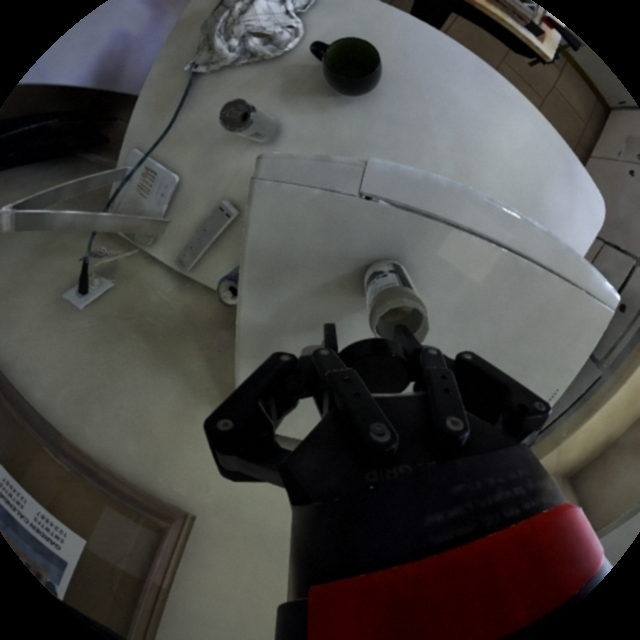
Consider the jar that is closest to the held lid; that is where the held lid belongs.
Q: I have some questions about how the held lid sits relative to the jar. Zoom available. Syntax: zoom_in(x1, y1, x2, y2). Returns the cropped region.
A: zoom_in(230, 230, 450, 450)
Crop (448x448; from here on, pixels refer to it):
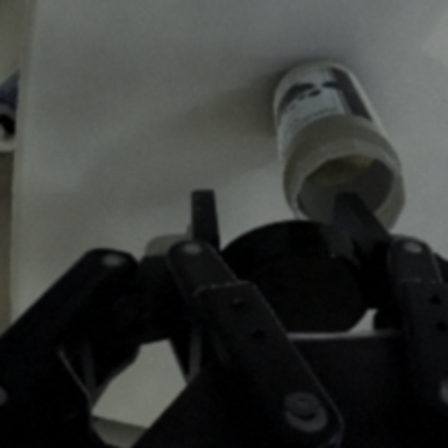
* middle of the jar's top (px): (349, 203)
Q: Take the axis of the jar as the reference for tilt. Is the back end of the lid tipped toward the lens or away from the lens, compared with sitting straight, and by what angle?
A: Away from the lens, 10°
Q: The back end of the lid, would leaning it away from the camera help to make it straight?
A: No
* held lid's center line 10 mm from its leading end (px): (291, 305)
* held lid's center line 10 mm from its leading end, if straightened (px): (288, 301)
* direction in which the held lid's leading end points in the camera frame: [0.01, -0.63, 0.78]
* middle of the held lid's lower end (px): (287, 277)
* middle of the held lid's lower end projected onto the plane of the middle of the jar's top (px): (281, 214)
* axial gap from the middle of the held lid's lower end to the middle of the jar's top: 31.6 mm
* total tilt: 10°
